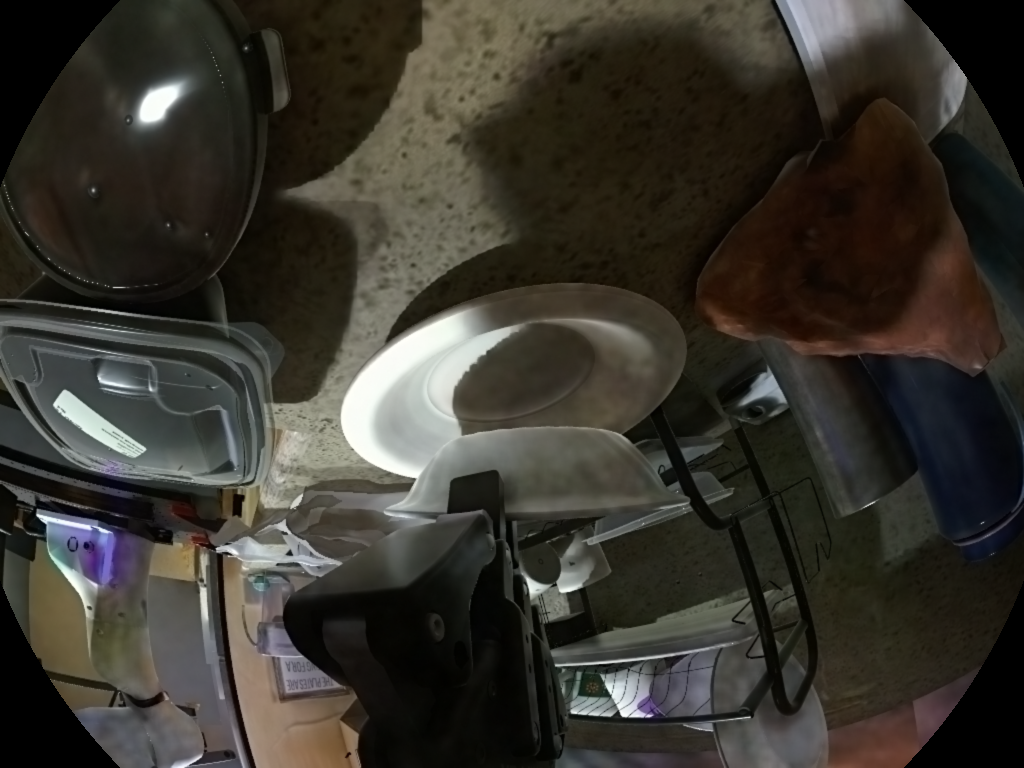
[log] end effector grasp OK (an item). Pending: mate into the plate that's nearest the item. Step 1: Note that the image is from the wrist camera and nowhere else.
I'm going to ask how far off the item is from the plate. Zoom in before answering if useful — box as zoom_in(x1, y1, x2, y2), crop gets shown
zoom_in(230, 150, 820, 740)
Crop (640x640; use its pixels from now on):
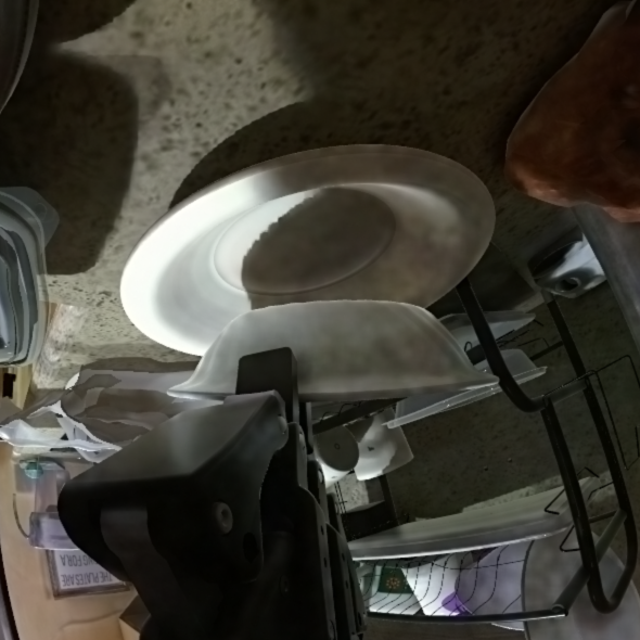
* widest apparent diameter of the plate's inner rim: 337 px
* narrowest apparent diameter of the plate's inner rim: 158 px
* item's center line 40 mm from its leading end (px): (333, 386)
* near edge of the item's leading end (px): (321, 298)
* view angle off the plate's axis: 65°
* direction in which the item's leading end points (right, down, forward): [-0.02, -0.95, 0.31]
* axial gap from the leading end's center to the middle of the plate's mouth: 16 mm
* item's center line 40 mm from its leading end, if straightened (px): (348, 383)
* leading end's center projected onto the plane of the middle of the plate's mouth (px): (324, 292)
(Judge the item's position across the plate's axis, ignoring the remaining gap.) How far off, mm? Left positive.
-3 mm
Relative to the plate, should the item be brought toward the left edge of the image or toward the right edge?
It should be brought toward the left edge.
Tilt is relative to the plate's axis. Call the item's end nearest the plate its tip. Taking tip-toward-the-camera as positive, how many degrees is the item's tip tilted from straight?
12 degrees
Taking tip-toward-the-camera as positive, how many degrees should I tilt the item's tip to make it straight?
-12 degrees
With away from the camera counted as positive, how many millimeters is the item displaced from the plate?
-3 mm
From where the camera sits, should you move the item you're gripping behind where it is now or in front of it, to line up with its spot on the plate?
Behind
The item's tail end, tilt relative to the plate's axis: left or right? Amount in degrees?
left, 13°
